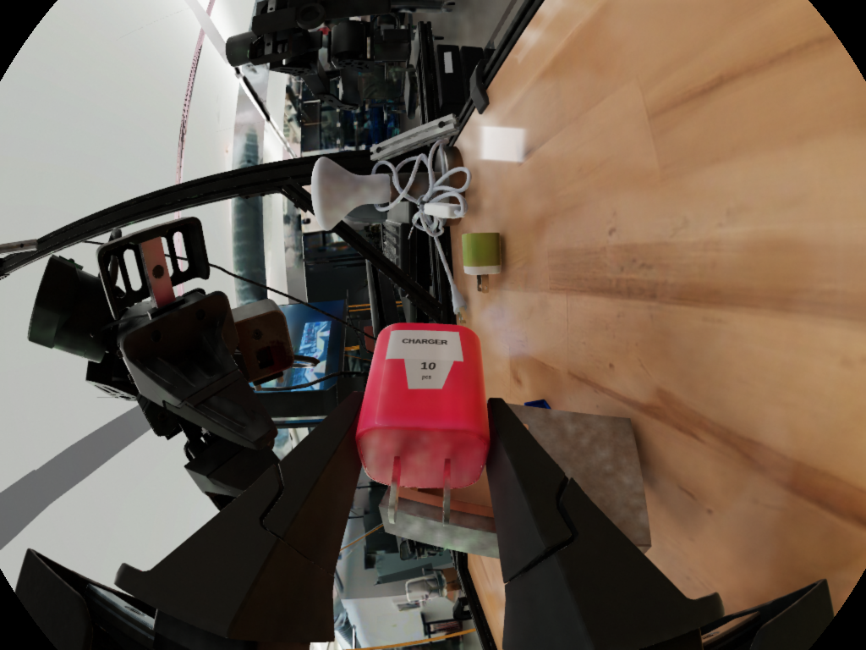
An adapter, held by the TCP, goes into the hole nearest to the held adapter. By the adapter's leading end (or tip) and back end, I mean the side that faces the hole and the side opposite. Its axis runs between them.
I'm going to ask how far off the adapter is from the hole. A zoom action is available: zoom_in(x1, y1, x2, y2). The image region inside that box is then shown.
zoom_in(240, 230, 590, 580)
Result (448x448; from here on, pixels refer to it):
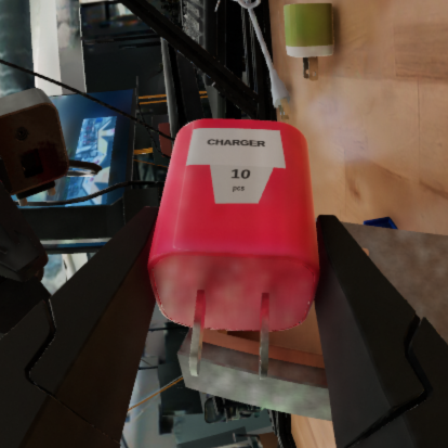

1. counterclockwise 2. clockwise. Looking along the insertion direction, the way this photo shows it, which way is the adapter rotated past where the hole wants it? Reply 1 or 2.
1

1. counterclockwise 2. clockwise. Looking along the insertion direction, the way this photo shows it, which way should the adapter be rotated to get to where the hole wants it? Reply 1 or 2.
2

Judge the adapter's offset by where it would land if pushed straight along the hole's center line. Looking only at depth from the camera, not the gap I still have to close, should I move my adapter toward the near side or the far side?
Toward the far side.

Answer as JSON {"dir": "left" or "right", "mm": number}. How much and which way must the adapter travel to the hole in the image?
{"dir": "right", "mm": 15}

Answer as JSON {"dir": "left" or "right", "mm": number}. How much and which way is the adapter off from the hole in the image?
{"dir": "left", "mm": 15}

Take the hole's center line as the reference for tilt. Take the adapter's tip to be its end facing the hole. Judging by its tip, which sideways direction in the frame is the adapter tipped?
Left

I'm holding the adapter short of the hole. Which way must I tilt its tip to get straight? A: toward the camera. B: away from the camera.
A

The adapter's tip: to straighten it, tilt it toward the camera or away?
Toward, by 10°.
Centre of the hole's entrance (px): [293, 292]
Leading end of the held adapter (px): [237, 265]
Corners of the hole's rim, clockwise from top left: [255, 238], [357, 256], [341, 357], [216, 332]
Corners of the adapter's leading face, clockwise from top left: [197, 207], [284, 210], [287, 333], [181, 328]
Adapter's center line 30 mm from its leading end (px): [237, 186]
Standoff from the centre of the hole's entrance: 17 mm
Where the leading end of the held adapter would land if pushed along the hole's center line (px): [239, 304]
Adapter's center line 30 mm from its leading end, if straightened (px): [234, 169]
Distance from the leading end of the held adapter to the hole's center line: 16 mm
